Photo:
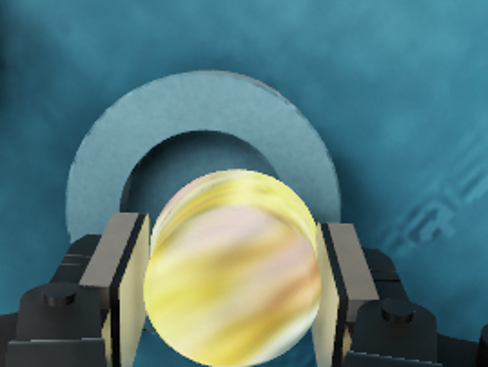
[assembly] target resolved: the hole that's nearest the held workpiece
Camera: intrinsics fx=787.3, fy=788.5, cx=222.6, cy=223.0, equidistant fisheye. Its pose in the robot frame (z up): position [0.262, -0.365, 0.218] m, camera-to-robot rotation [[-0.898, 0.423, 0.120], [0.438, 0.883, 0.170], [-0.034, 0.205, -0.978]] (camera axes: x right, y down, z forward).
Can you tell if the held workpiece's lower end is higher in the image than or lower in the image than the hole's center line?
Lower
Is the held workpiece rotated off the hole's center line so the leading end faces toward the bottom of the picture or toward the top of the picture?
Up
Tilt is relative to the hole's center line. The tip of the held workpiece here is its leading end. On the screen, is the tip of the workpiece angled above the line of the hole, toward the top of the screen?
Yes
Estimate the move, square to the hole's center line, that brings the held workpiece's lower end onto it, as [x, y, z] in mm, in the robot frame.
[5.8, -6.4, 0.0]
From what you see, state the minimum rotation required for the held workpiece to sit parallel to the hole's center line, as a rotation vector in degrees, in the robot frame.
[8, -4, 0]
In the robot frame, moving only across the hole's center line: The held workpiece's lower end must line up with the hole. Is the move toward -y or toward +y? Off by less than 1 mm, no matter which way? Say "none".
-y
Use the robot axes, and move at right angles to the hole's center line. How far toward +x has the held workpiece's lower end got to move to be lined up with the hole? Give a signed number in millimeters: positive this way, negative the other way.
5.8
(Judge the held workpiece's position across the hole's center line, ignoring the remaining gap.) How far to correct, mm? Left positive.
8.0 mm
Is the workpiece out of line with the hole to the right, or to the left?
right
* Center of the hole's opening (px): x=201, y=213
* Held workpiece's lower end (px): x=234, y=247
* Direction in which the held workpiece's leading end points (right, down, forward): [0.04, -0.36, 0.93]
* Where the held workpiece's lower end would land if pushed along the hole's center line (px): x=235, y=226
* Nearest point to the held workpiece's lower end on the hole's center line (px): x=195, y=232
